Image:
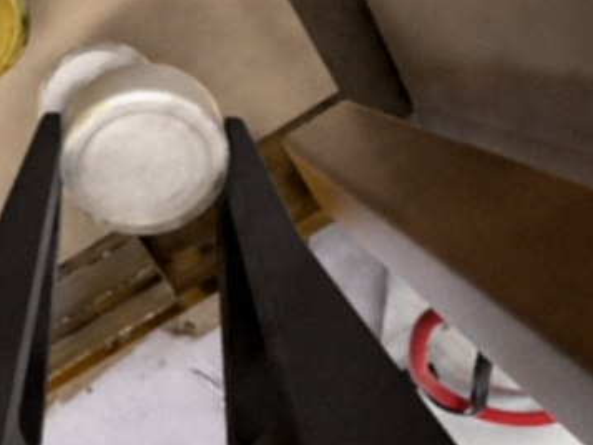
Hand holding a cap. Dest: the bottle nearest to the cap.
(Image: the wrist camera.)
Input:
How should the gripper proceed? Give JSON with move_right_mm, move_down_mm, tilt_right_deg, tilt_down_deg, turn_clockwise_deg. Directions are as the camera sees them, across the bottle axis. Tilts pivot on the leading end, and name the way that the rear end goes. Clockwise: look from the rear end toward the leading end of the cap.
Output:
{"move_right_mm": -8.2, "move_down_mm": -3.7, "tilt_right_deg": 1, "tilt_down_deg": -23, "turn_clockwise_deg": 0}
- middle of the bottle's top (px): (101, 112)
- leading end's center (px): (142, 135)
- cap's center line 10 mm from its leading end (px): (144, 164)
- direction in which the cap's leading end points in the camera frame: [-0.07, -0.58, 0.81]
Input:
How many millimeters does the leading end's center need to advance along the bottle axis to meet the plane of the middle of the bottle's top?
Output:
Hard to tell when looking along the axis: probably 3 to 20 mm. A side view would settle it.
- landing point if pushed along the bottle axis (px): (141, 129)
